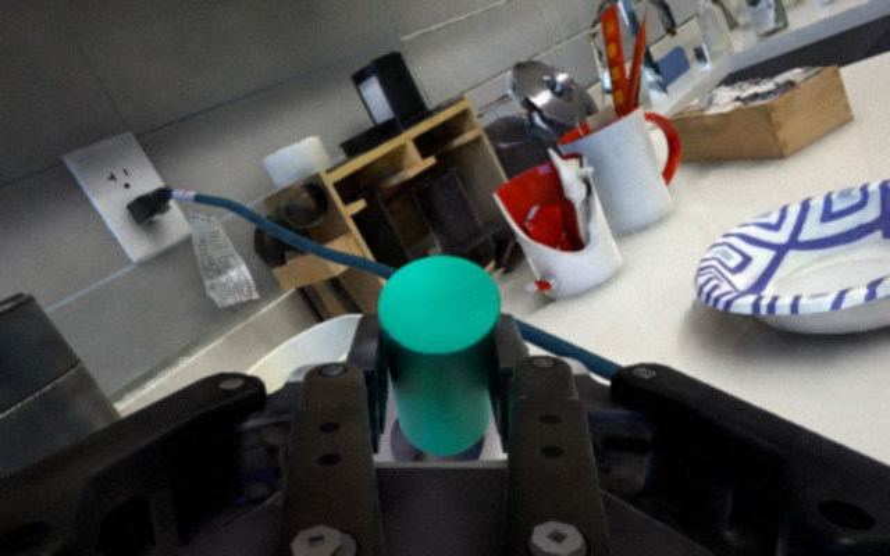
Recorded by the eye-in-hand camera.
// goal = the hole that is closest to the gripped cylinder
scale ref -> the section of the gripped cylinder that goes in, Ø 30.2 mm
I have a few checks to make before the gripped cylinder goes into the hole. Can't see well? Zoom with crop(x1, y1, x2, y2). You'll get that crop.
crop(350, 220, 620, 490)
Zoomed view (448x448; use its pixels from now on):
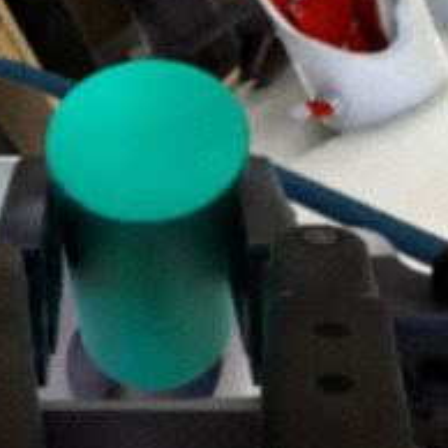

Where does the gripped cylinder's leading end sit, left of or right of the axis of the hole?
Right

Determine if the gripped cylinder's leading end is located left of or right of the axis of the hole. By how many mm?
Right, 5 mm

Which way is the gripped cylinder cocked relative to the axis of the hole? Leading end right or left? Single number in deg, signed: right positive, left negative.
-6.4

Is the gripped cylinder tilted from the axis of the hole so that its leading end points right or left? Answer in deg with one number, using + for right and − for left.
-6.4
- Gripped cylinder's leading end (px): x=156, y=317
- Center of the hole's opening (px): x=143, y=357
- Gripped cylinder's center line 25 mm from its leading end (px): x=151, y=254
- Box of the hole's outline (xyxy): [66, 285, 223, 436]
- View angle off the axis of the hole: 23.7°
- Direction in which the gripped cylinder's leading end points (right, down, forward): [0.03, 0.62, 0.78]
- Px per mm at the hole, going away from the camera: 4.6
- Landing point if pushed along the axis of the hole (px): x=166, y=345
